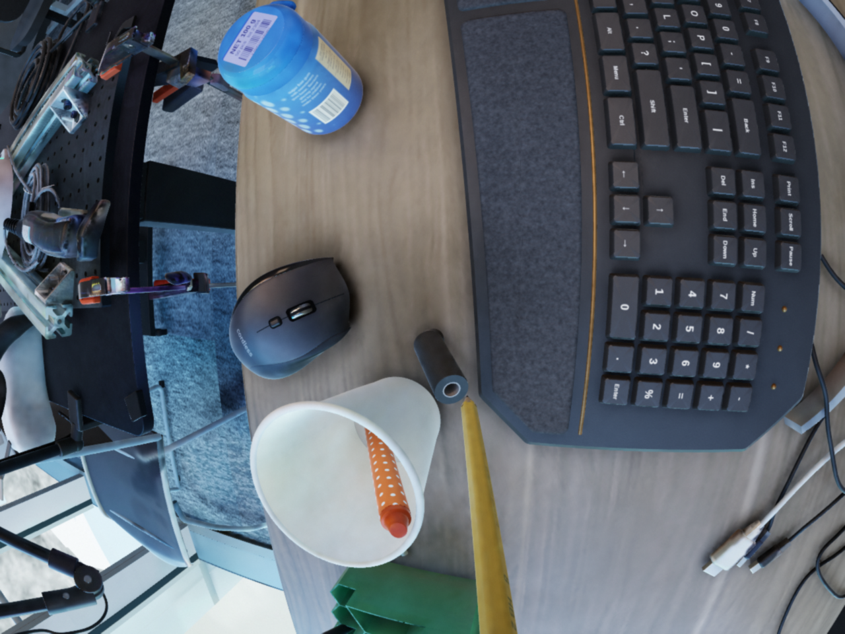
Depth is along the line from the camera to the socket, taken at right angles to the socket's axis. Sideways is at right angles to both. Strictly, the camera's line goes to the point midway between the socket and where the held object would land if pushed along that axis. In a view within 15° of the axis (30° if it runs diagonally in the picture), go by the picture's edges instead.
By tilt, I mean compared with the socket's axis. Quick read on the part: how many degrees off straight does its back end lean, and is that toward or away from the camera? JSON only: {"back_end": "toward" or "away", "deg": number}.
{"back_end": "toward", "deg": 22}
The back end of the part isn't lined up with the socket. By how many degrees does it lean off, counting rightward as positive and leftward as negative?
-7°
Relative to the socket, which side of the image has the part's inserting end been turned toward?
Right
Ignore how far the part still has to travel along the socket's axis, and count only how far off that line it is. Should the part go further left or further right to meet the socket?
left
